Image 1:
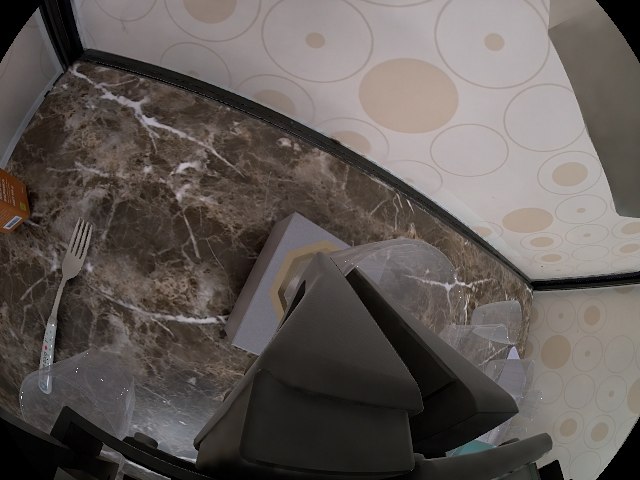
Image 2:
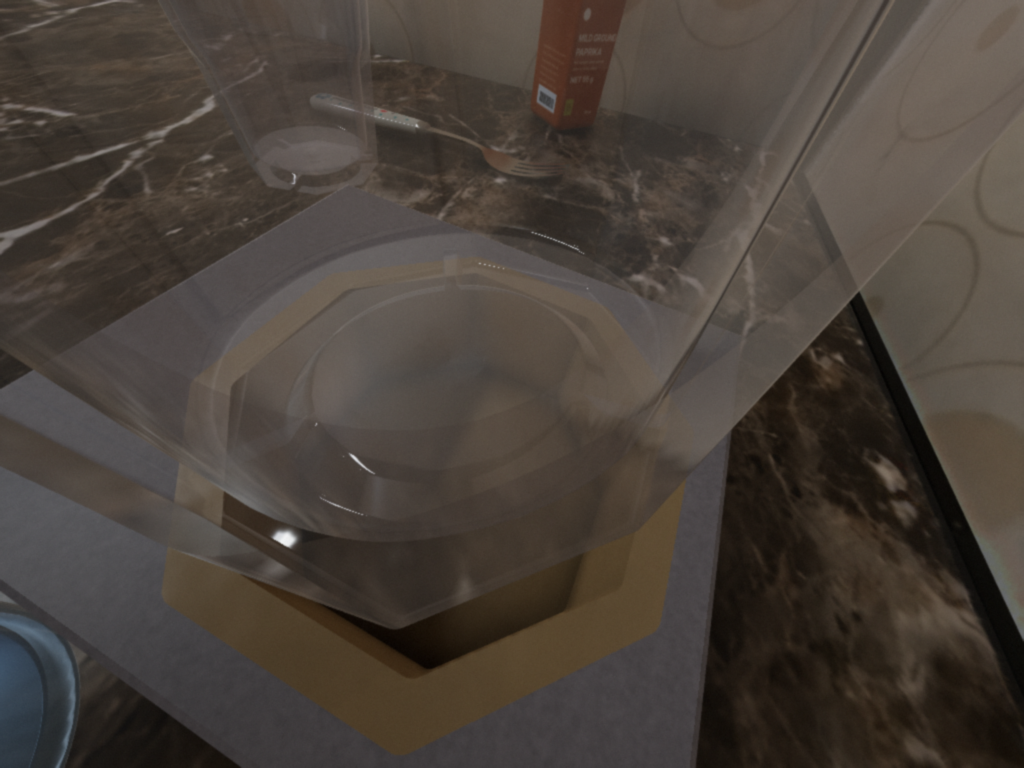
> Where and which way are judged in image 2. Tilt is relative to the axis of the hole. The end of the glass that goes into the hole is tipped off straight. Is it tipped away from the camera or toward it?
toward
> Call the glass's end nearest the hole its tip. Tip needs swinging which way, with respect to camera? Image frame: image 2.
Away from the camera.
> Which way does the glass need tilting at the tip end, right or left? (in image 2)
Left
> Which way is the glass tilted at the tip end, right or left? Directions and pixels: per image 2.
Right
